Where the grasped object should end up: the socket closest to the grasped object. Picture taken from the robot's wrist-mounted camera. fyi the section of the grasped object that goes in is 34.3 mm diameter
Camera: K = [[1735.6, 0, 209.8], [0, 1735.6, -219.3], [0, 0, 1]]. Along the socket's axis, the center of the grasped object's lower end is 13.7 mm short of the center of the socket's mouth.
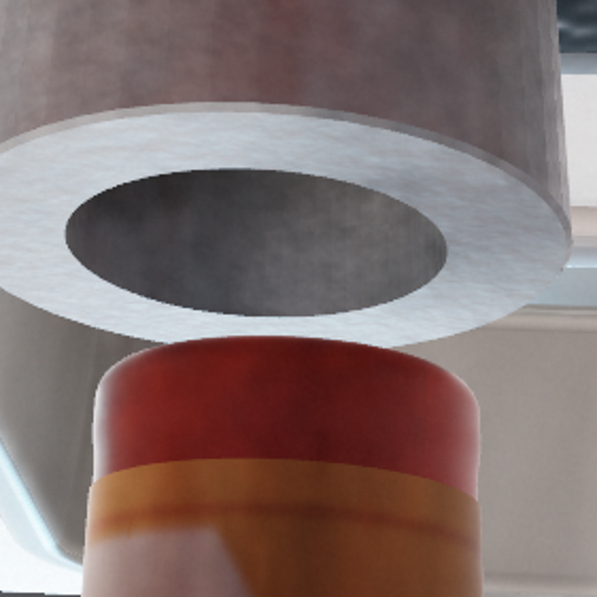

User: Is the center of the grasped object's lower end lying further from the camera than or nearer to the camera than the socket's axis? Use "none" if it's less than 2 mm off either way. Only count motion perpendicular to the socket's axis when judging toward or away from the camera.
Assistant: Nearer
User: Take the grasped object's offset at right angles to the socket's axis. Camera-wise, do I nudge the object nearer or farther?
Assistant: farther
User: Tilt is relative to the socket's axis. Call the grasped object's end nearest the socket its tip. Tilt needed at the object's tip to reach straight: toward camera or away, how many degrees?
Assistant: Away, 3°
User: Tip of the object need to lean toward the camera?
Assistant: No
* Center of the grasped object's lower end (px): (287, 381)
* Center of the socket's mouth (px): (255, 249)
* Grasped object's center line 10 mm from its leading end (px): (284, 498)
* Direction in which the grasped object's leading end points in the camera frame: [0.05, -0.83, 0.56]
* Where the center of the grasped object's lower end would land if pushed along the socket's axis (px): (291, 235)
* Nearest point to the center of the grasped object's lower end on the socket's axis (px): (248, 392)
